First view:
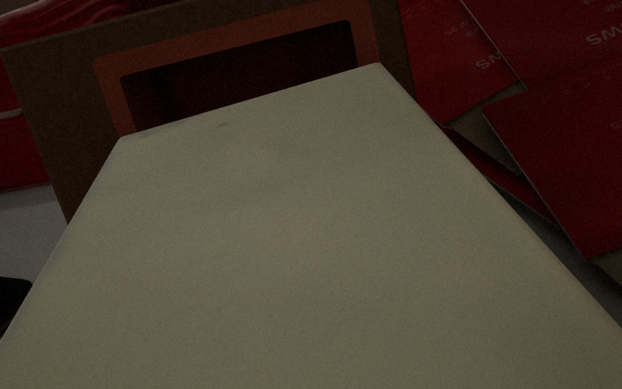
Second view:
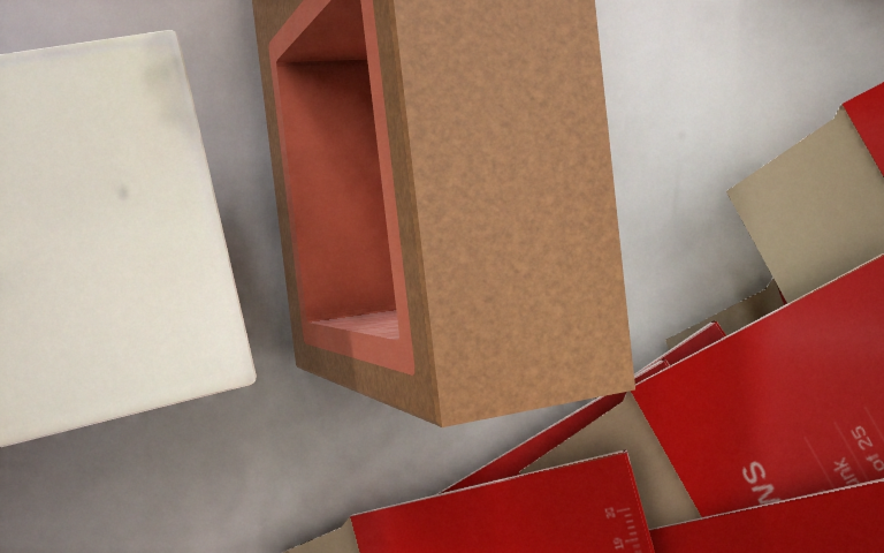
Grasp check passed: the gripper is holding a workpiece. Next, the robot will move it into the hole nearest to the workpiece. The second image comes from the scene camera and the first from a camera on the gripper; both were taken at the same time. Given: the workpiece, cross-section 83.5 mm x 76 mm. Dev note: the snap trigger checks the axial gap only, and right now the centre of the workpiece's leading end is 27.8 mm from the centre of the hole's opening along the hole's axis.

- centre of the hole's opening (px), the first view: (265, 171)
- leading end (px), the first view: (289, 226)
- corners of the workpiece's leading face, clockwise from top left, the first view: (117, 136), (380, 59), (435, 303), (215, 365)
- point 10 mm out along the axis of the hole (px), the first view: (262, 180)
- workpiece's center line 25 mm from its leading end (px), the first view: (295, 269)
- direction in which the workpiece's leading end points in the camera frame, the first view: [-0.09, -0.40, 0.91]
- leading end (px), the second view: (213, 220)
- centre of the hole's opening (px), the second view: (327, 178)
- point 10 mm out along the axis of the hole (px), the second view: (288, 181)
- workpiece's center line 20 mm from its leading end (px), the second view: (132, 237)
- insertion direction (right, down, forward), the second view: [0.92, -0.12, 0.37]
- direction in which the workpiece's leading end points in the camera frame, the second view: [0.94, -0.22, 0.26]
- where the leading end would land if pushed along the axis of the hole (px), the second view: (320, 210)
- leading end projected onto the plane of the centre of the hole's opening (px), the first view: (294, 196)
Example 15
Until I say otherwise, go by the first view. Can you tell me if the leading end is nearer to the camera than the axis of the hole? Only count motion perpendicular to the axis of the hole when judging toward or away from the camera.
no
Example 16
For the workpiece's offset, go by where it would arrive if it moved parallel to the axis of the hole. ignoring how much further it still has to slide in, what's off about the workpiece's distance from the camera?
it's too far
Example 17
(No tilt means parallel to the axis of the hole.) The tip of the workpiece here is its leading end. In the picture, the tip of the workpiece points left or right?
left
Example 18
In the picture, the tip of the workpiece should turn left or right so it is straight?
right
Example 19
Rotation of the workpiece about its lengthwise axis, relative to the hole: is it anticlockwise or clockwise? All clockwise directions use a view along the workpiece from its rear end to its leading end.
anticlockwise
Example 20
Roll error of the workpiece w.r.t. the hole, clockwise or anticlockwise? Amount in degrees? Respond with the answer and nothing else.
anticlockwise, 2 degrees
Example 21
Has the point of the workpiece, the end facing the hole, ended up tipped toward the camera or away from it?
Toward the camera
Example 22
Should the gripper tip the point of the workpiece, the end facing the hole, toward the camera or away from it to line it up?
Away from it
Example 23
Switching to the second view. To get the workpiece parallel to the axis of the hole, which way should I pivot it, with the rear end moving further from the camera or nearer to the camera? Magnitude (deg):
nearer, 6 degrees
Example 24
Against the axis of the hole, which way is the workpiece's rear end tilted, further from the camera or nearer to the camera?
further
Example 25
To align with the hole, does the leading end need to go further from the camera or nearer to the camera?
nearer
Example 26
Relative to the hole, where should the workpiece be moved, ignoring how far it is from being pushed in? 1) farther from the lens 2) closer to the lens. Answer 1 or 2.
2
